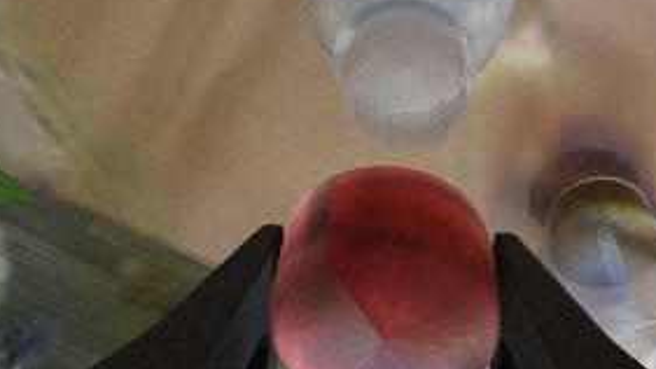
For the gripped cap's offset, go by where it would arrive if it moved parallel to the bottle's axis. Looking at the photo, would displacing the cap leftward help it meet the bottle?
No
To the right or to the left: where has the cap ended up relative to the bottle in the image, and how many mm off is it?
To the left, 1.9 mm
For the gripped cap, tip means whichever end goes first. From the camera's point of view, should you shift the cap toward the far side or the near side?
The near side
